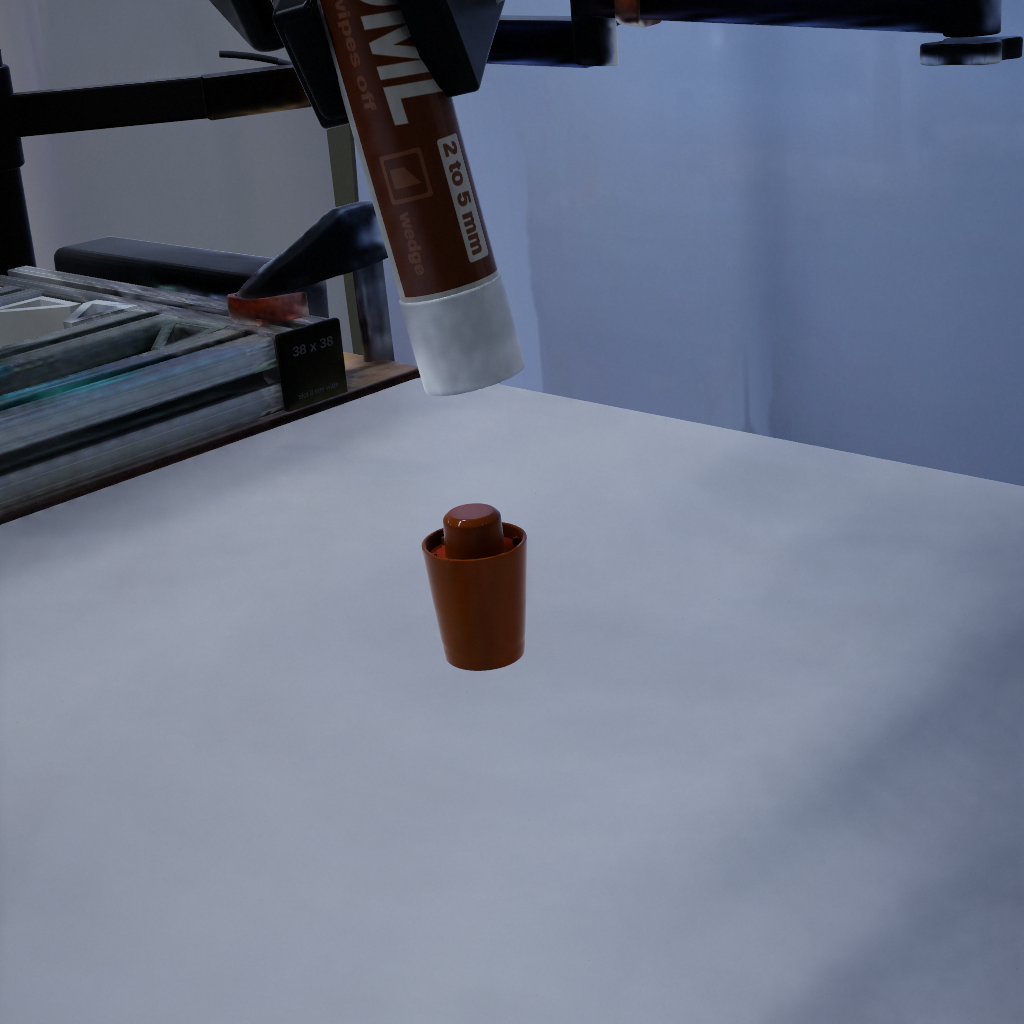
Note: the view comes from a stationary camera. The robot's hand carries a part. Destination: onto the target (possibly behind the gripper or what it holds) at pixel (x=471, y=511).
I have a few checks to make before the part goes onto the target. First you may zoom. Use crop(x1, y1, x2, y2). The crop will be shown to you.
crop(260, 90, 770, 600)
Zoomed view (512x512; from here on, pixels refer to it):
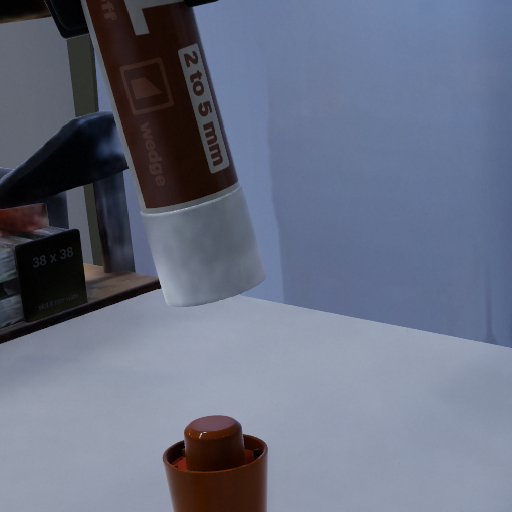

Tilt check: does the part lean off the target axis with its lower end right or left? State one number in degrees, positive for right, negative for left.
+10

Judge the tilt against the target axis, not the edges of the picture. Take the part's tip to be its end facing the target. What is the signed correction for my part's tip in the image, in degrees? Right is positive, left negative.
-10°

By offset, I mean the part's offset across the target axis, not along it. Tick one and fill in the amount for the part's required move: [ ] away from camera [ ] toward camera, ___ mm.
Toward camera, 1 mm

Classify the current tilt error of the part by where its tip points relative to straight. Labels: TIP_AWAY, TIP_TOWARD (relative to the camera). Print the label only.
TIP_TOWARD
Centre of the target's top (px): (212, 422)
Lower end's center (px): (216, 289)
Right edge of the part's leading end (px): (267, 276)
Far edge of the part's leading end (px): (215, 278)
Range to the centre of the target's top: 28.6 cm
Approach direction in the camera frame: [0.08, 0.93, 0.36]
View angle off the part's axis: 77°
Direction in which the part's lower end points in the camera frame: [0.26, 0.92, 0.31]
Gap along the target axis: 24 mm
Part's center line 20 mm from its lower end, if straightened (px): (205, 175)
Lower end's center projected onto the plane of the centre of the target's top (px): (228, 418)
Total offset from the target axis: 3 mm
